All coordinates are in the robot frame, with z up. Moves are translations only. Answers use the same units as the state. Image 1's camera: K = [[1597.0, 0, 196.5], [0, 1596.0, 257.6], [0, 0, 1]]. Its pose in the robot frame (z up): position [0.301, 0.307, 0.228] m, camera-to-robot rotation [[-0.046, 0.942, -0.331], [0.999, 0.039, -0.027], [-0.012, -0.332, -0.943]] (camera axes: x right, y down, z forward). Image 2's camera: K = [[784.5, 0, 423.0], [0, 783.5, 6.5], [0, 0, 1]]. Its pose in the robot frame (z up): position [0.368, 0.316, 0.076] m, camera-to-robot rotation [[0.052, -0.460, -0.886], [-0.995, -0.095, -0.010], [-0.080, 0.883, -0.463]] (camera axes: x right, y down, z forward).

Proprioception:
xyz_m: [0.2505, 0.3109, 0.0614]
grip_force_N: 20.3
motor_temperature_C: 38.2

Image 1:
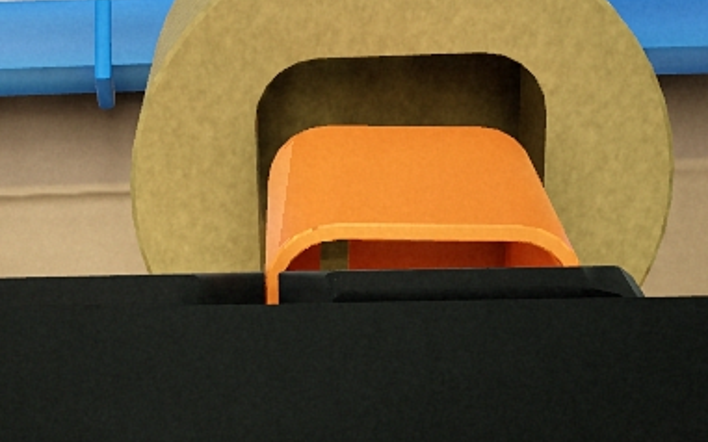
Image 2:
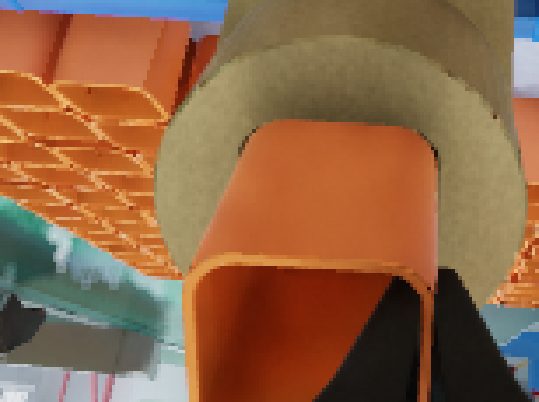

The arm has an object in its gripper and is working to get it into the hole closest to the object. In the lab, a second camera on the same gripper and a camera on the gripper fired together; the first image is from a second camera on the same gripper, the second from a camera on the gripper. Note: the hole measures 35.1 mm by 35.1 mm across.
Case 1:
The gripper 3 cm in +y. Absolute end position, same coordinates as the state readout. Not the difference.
[0.2505, 0.3409, 0.0614]
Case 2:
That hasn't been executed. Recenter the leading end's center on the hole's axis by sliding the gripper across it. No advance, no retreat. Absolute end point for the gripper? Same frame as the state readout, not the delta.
[0.2467, 0.3112, 0.0649]
